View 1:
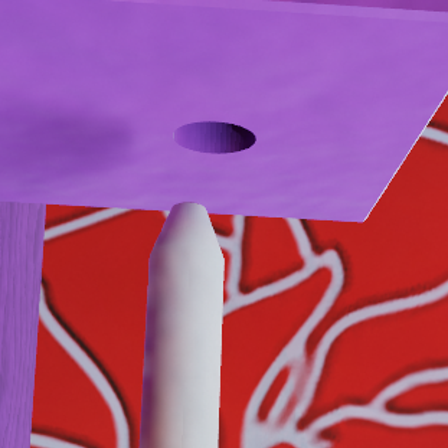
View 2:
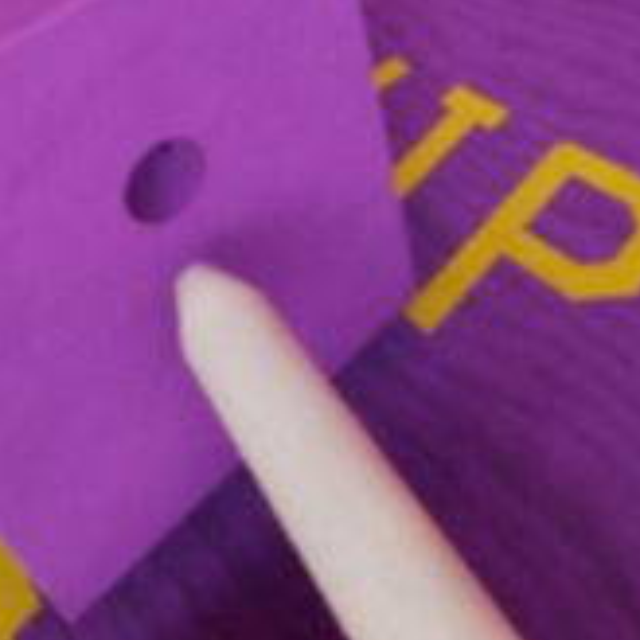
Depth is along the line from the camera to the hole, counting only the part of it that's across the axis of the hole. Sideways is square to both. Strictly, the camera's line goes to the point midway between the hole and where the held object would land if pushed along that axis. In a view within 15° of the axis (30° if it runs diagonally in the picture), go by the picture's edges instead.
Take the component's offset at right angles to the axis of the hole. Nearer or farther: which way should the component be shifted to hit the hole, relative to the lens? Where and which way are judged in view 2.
Nearer
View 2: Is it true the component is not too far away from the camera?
No
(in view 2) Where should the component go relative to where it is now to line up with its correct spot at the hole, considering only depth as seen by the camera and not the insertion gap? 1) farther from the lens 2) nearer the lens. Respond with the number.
2
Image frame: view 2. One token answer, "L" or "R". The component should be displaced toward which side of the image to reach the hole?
R
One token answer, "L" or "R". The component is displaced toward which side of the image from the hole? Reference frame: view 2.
L
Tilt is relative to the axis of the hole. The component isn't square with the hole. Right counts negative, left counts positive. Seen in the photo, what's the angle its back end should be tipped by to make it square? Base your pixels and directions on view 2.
-7°
